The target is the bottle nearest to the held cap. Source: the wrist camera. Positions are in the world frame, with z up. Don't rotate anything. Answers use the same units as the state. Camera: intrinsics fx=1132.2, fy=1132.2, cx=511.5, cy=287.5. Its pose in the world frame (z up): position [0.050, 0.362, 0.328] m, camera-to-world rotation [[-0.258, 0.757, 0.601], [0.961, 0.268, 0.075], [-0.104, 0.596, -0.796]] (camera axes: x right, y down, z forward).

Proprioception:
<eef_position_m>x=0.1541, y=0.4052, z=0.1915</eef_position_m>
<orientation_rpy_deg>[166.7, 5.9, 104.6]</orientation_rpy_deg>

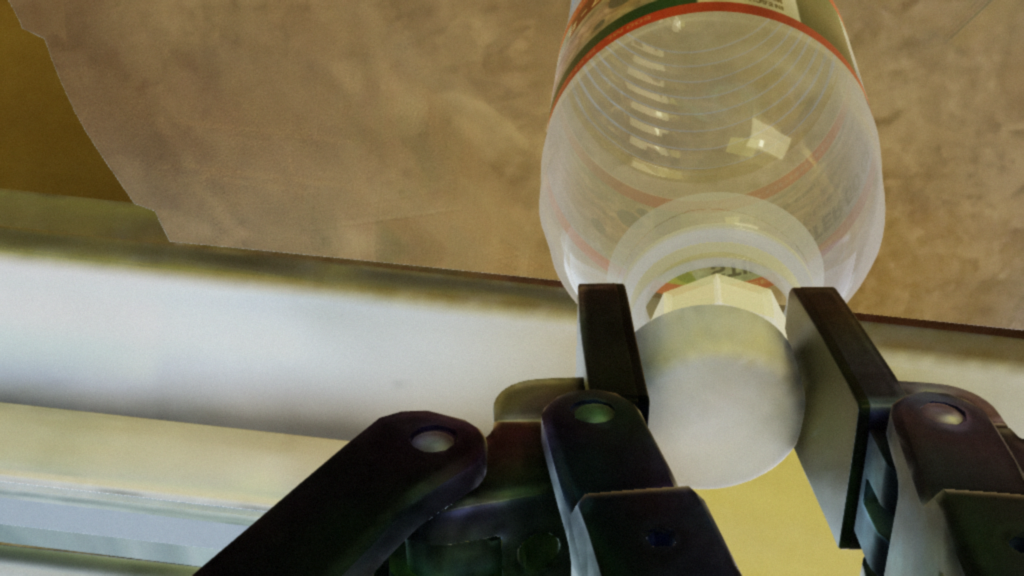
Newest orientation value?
[166.7, 5.9, 104.6]
